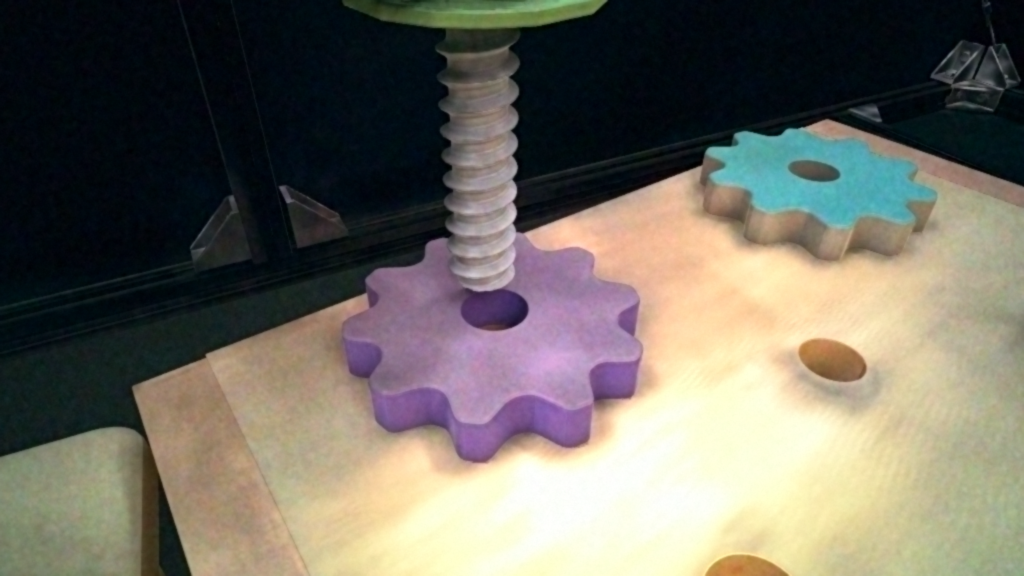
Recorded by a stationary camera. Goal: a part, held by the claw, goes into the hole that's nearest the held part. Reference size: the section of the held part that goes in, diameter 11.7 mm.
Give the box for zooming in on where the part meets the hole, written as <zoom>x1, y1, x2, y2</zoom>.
<zoom>330, 0, 700, 370</zoom>
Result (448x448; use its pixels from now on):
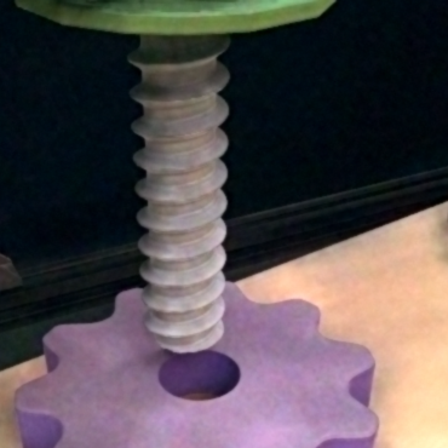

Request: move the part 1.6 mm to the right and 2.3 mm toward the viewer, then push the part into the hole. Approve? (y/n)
Yes. It's already straight, so go ahead.
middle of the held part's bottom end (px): (187, 332)
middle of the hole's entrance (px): (199, 373)
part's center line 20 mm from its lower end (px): (185, 206)
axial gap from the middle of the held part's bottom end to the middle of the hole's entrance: 5.8 mm
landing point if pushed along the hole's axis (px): (188, 363)
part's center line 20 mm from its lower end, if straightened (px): (182, 206)
